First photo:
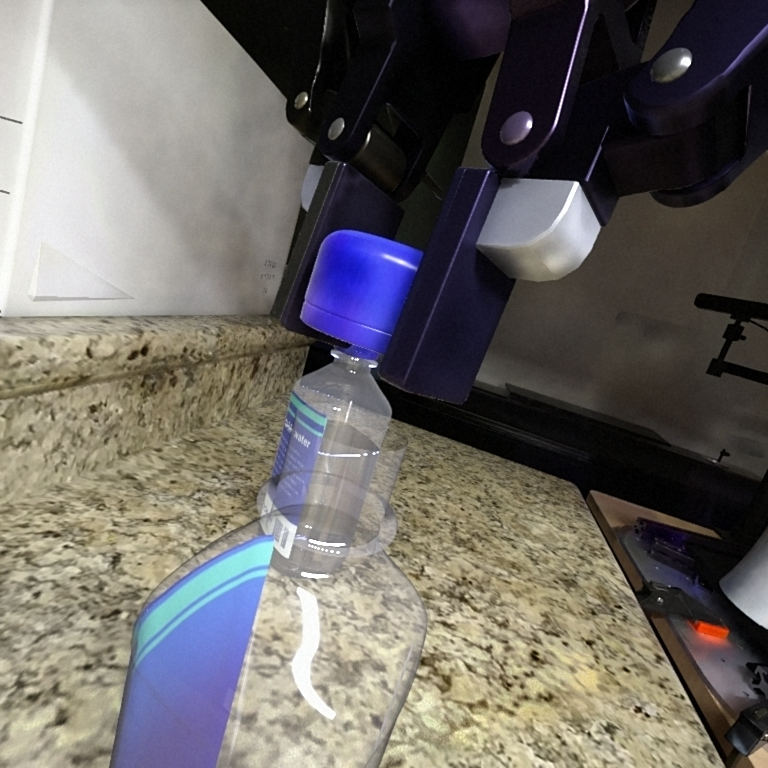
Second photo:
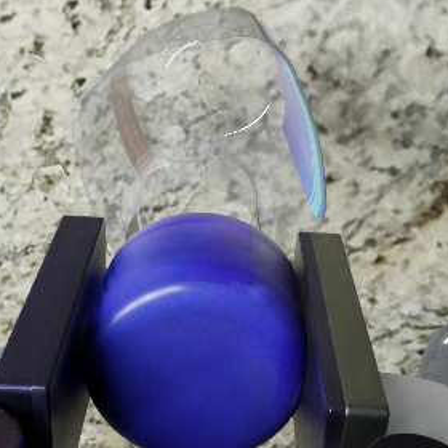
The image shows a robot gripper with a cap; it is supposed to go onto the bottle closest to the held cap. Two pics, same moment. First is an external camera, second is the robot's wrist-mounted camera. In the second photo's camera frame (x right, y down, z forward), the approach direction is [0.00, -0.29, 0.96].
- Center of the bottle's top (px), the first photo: (331, 499)
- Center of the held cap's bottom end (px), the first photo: (370, 340)
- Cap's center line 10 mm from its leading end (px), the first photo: (384, 295)
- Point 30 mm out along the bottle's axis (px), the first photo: (367, 376)
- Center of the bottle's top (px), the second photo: (197, 213)
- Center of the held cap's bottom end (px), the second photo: (201, 302)
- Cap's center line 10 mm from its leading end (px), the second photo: (198, 339)
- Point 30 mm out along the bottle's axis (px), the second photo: (191, 280)
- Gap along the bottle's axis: 38 mm
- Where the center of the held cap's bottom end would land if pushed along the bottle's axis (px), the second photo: (206, 213)
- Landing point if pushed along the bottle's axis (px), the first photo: (325, 495)

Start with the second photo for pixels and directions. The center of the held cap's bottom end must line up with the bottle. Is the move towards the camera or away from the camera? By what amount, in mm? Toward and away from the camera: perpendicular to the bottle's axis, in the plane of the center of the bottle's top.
0 mm

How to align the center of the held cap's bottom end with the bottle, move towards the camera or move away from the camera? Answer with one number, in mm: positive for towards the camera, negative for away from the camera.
0

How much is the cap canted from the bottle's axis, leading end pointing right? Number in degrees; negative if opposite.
0.6

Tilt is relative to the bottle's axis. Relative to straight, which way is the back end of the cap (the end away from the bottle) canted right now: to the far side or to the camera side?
Far side

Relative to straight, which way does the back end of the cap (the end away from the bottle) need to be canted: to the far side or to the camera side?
Camera side
